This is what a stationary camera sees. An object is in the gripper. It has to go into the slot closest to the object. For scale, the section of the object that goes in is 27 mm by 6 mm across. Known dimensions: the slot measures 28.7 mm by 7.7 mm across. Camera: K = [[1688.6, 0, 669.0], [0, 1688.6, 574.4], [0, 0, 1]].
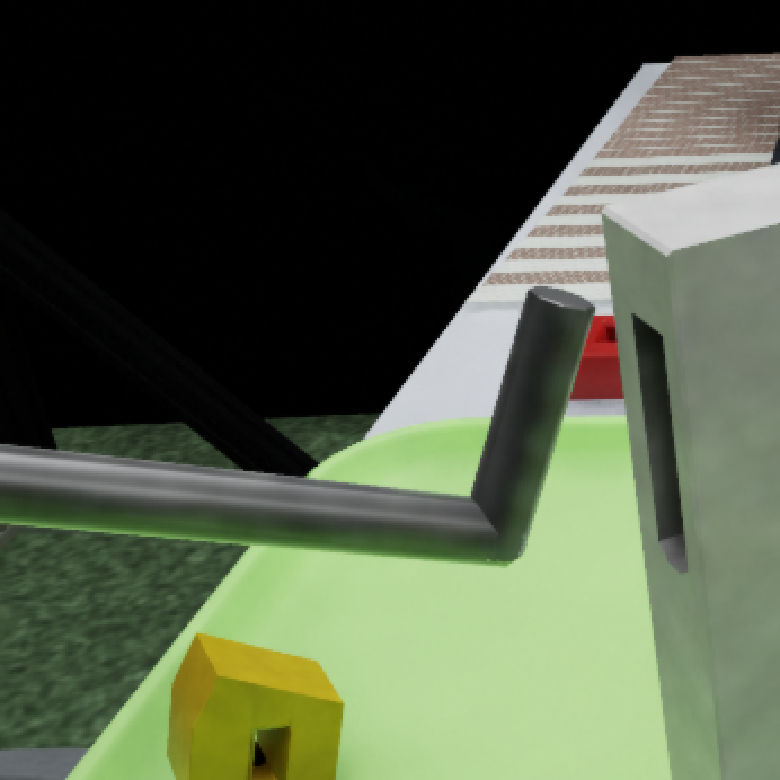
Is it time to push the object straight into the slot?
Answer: Not yet. Swing the object's tail end 21° down in the image and 14° away from the camera, pivoting on its leading end. Shift the object 4.5 mm down in the image and 12.0 mm away from the camera. Then guide it straight in.

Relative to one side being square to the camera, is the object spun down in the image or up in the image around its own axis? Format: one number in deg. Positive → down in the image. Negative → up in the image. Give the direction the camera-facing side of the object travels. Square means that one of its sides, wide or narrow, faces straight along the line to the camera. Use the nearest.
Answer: 19

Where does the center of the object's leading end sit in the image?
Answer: (551, 436)

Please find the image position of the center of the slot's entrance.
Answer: (661, 451)

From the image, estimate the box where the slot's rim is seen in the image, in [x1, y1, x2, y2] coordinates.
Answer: [633, 316, 687, 573]

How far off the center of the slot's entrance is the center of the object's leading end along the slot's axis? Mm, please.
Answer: 14.3 mm

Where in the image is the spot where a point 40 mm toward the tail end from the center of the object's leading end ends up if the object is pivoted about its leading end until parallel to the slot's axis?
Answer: (129, 557)

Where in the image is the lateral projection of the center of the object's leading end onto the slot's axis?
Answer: (534, 488)

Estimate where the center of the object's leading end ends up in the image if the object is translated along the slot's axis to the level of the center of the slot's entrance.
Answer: (687, 397)
